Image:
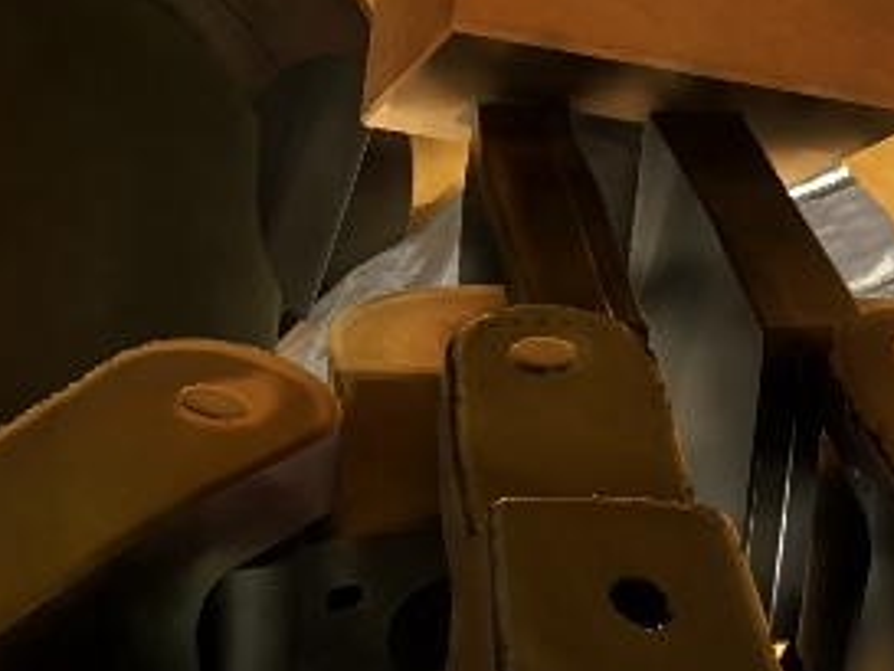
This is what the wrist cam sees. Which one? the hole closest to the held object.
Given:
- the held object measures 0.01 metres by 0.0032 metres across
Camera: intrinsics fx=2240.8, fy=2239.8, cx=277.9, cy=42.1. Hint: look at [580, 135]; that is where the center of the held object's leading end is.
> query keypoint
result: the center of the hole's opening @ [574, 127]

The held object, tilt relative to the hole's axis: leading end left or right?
Left
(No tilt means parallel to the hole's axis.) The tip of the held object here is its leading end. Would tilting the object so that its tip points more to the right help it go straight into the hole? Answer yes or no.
yes
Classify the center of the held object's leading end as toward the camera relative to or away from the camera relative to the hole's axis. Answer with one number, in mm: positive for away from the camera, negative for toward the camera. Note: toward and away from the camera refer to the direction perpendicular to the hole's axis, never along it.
0.0
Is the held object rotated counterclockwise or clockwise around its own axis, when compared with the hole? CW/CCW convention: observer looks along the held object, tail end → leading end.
Clockwise
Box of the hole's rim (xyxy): [462, 97, 691, 156]
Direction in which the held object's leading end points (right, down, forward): [0.02, -0.96, 0.28]
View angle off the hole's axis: 75°
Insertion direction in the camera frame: [0.13, -0.95, 0.28]
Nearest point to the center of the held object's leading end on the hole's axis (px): [574, 134]
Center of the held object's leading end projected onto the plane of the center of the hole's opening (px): [580, 128]
